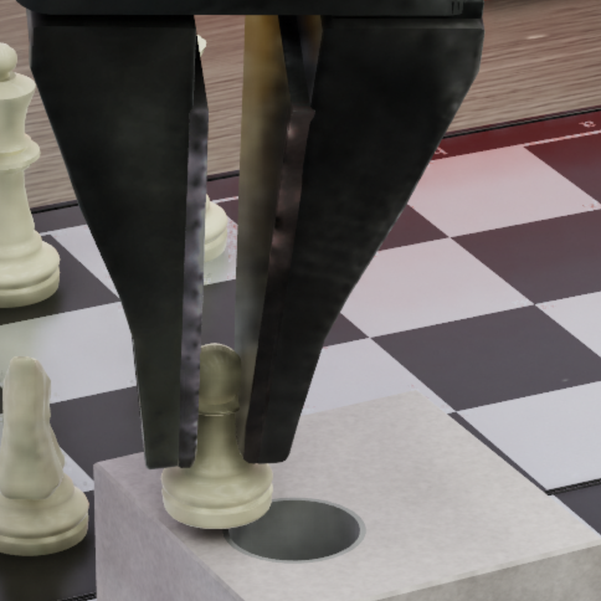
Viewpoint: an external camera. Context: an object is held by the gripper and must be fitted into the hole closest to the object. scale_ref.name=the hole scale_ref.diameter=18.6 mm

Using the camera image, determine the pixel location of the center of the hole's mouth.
[294, 530]
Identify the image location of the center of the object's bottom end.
[217, 504]
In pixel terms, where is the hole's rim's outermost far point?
[293, 500]
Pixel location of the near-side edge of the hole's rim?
[295, 560]
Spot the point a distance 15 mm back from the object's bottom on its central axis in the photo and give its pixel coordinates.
[215, 410]
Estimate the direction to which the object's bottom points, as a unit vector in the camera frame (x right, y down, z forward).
[0.00, 0.88, 0.47]
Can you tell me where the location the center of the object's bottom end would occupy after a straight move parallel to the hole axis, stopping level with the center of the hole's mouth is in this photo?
[217, 522]
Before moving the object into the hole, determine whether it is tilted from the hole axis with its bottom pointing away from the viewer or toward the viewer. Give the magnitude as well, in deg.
away, 1°
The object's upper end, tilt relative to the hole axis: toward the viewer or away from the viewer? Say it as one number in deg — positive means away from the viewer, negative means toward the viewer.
-1
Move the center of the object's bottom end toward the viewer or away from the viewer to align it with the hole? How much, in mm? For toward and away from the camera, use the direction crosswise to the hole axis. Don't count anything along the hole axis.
toward, 2.5 mm
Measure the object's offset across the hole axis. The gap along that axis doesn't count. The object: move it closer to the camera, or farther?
Closer
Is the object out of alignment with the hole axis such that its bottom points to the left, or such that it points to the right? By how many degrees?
right, 1°
